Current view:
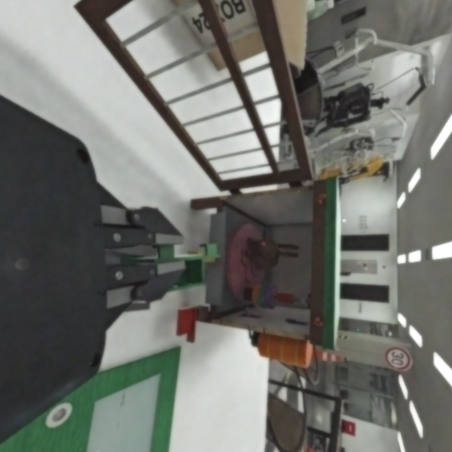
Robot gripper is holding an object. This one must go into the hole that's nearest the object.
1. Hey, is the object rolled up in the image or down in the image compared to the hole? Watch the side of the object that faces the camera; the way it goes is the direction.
Down
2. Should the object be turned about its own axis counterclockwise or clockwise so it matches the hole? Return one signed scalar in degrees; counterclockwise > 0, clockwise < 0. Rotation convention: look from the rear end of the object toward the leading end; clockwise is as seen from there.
-11
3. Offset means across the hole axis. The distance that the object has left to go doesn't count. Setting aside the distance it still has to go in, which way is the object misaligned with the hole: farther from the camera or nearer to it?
Farther
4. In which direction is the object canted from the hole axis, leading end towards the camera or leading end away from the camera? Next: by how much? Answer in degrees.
10 degrees away
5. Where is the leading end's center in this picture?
(157, 272)
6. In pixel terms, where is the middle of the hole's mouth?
(106, 270)
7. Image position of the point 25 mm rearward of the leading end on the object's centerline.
(173, 273)
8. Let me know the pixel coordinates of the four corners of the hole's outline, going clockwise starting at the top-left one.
(61, 242), (144, 255), (139, 291), (51, 292)
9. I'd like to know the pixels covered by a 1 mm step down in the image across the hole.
1.1
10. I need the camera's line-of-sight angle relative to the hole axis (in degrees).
30
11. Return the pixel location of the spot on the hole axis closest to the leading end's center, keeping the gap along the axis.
(127, 272)
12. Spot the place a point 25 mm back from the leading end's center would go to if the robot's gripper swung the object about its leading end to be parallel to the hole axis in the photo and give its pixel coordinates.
(177, 273)
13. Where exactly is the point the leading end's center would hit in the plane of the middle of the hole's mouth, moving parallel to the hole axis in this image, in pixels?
(138, 271)
